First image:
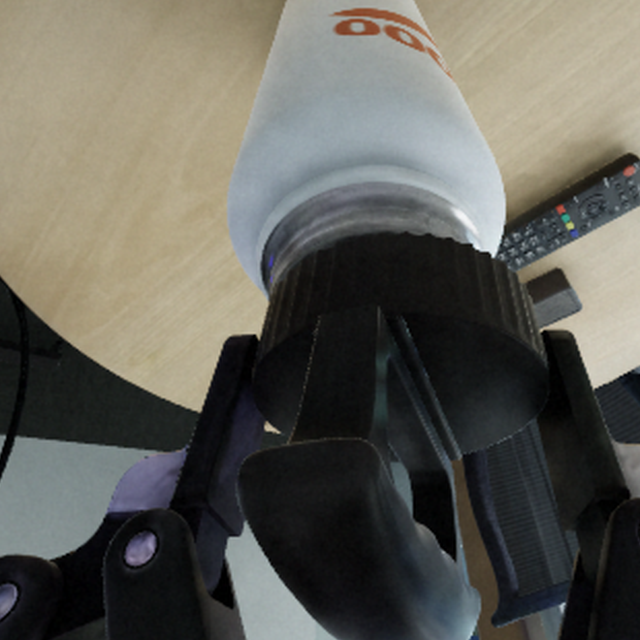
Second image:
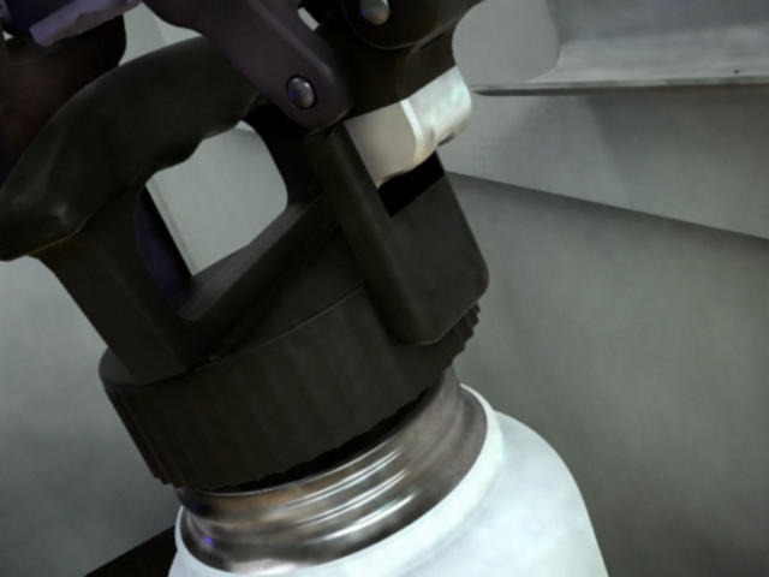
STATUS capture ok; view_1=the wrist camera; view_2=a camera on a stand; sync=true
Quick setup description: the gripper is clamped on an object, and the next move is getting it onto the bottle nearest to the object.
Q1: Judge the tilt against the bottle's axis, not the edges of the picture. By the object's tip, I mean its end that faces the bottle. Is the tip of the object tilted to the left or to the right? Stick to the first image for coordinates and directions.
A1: The tip is tilted to the right.

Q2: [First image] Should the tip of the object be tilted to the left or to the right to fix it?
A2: The tip should be tilted to the left.

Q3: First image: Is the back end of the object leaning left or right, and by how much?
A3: Left, 6°

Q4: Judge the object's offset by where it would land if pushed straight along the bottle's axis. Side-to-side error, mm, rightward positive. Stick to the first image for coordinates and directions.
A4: 5.3 mm

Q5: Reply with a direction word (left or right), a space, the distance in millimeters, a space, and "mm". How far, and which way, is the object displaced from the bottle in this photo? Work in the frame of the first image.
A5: right 5.3 mm

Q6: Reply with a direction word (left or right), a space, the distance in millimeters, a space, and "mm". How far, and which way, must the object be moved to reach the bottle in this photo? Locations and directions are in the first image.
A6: left 5.3 mm
